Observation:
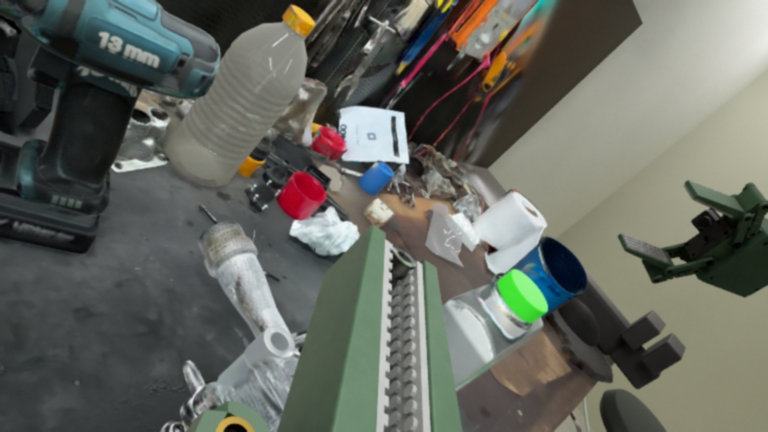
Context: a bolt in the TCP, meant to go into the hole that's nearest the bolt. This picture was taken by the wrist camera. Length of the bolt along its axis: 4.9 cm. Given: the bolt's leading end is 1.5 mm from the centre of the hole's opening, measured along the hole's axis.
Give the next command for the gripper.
Shift the bolt 8.3 mm up in the image and 2.7 mm towards the camera. Then push it straight in.
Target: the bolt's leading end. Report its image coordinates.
(304, 353)
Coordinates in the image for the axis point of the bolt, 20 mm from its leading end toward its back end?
(342, 317)
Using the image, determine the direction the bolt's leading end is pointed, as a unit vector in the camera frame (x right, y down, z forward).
[-0.63, 0.66, 0.42]
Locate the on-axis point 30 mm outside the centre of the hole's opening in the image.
(337, 285)
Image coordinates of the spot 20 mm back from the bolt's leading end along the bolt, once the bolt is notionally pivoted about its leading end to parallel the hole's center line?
(343, 318)
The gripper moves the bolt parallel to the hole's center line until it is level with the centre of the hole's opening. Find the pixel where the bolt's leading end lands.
(302, 356)
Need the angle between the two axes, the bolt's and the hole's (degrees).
1
